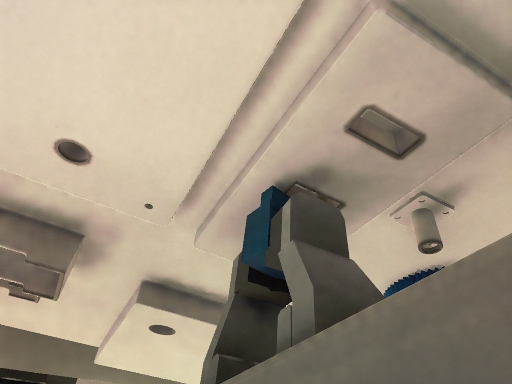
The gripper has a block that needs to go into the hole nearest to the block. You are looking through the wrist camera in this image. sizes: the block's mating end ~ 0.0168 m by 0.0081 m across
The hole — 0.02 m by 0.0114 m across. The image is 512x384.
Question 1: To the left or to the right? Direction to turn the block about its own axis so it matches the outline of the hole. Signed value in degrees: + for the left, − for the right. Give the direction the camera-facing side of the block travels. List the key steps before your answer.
Across its leading end, its midline runs from (264, 190) to (300, 212)
Matched to the hole, that would run from (262, 193) to (303, 210)
So it's rolled about 11° to the right
So: 11

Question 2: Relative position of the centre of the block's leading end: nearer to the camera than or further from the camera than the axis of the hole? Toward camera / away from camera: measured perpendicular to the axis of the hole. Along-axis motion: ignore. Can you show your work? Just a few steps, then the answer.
Leading end at (283, 202), hole at (310, 203)
Gap along the axis ≈ 3.6 mm
Pushed straight in, it lands at (283, 194)
Its miss has a component of 8.8 px nearer to the camera
Scale that way ≈ 1.83 px/mm
Offset = 8.8 / 1.83 = 4.8 mm
So: nearer

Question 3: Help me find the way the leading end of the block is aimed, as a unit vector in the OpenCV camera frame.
[0.09, -0.74, 0.67]

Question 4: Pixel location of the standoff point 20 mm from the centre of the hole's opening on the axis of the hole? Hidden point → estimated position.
(311, 250)

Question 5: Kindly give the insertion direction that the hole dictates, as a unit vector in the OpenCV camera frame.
[0.08, -0.74, 0.67]

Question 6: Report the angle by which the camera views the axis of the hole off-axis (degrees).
50

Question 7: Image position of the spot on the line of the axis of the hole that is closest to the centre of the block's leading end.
(310, 211)
